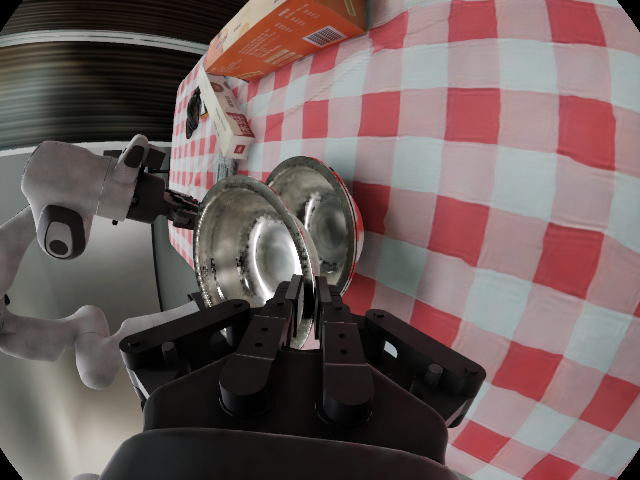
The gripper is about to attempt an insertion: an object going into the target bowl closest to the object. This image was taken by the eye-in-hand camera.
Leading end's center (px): [280, 261]
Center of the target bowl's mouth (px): [294, 234]
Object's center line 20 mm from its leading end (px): [262, 266]
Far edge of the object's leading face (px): [253, 264]
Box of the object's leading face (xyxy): [252, 217, 316, 304]
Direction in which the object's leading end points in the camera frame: [0.58, -0.13, 0.80]
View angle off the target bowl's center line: 53°
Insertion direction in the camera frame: [0.74, -0.10, 0.67]
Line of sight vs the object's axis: 46°
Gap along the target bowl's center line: 19.0 mm
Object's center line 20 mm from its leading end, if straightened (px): [259, 265]
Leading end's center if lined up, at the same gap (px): [275, 236]
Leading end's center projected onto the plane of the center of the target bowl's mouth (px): [299, 258]
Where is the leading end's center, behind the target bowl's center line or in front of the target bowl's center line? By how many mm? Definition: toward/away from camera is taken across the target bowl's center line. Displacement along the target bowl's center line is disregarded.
1.9 mm in front
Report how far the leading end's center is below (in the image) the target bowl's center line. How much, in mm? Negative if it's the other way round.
20.9
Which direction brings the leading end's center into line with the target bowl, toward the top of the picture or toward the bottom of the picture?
Up
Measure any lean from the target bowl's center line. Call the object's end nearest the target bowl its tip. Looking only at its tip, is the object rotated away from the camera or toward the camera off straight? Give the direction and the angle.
Away from the camera, 11°
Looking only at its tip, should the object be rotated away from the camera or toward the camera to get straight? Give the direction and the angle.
Toward the camera, 11°
